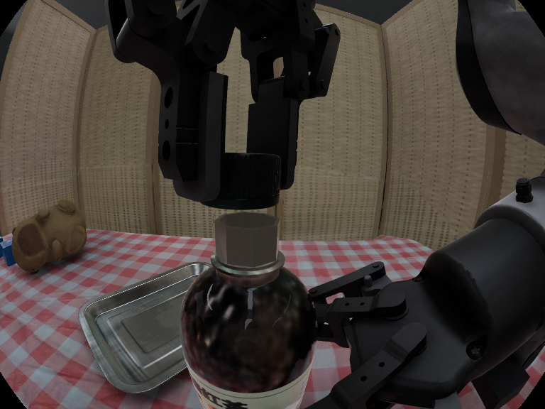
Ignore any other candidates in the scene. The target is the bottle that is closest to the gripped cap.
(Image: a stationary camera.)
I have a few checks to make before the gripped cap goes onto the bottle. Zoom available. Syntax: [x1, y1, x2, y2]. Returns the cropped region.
[140, 100, 300, 260]
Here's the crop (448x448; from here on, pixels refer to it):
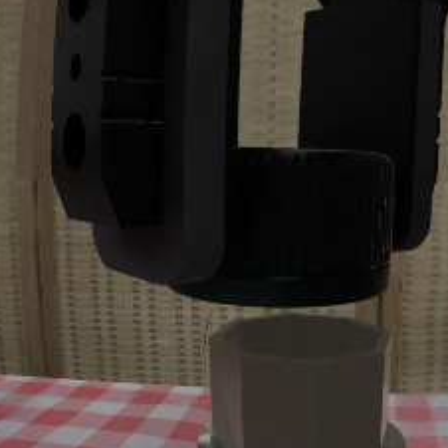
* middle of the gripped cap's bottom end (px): (277, 282)
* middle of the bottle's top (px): (302, 334)
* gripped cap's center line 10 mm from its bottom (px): (279, 206)
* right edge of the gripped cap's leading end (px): (387, 284)
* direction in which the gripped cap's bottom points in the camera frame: [-0.05, 0.98, 0.21]
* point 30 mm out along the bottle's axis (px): (307, 101)
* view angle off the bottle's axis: 74 degrees
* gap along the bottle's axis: 6 mm
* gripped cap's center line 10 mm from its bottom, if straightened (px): (278, 206)
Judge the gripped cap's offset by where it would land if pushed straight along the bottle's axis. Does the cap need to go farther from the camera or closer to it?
Closer to the camera, by 3 mm.
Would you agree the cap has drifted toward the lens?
No
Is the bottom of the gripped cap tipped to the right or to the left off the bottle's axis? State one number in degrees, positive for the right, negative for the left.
0
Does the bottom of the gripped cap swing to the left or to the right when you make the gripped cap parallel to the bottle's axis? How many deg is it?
0 degrees
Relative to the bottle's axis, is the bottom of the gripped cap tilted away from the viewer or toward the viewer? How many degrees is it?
away, 1 degree
